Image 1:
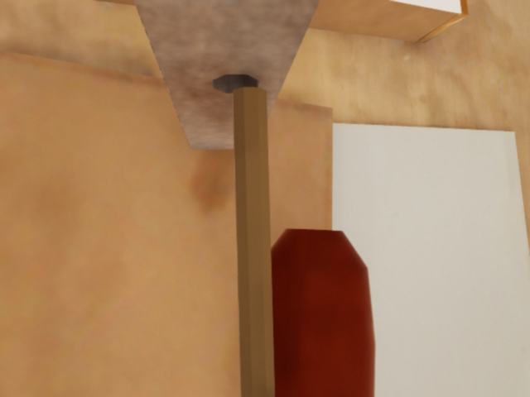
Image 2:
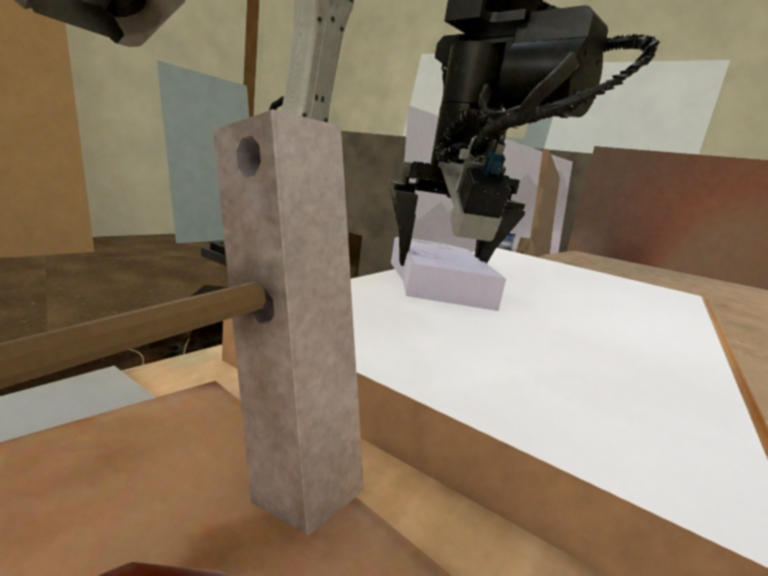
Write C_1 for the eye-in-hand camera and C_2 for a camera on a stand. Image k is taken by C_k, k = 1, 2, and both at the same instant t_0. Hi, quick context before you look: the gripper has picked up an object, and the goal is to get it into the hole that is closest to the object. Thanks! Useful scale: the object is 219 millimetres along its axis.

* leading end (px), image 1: [249, 92]
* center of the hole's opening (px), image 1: [235, 84]
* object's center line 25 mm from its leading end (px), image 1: [251, 189]
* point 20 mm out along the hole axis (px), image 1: [238, 157]
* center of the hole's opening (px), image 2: [262, 306]
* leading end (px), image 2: [256, 295]
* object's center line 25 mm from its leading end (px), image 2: [180, 316]
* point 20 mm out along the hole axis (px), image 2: [205, 317]
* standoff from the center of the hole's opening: 4 mm
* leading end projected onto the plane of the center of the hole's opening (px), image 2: [266, 293]
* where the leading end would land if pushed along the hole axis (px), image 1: [248, 77]

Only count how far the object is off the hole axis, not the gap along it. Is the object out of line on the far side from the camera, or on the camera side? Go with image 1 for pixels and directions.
On the camera side, 4 mm.

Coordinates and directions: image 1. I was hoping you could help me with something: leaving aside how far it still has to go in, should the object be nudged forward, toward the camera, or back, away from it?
back

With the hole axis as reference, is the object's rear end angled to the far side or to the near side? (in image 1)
far side

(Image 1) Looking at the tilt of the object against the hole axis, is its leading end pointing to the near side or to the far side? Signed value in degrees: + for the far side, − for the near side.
-5

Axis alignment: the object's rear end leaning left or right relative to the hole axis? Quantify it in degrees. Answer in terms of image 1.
0 degrees

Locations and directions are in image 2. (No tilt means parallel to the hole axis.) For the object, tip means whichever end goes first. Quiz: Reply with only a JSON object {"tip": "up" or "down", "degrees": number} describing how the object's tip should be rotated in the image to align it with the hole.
{"tip": "down", "degrees": 5}

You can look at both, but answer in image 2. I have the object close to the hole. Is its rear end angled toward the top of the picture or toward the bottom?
Bottom
